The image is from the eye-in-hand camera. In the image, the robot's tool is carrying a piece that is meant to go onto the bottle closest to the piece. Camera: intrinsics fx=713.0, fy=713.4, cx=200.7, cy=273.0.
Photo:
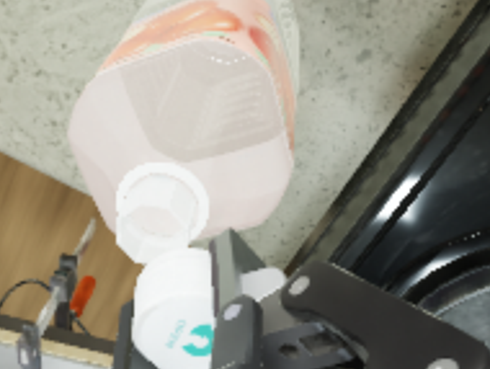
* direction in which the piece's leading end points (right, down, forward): [-0.02, -0.54, 0.84]

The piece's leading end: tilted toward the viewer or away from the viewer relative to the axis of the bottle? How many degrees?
away, 3°
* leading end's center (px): [189, 292]
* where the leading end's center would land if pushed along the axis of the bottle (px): [199, 248]

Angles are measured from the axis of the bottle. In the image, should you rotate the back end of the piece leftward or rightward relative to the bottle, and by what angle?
Leftward, 7°

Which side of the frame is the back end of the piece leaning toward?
Right
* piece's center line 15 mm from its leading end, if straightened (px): [181, 323]
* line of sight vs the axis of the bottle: 32°

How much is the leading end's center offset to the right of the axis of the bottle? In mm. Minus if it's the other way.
+16.2
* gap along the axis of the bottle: 25.0 mm
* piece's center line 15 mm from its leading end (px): [189, 322]
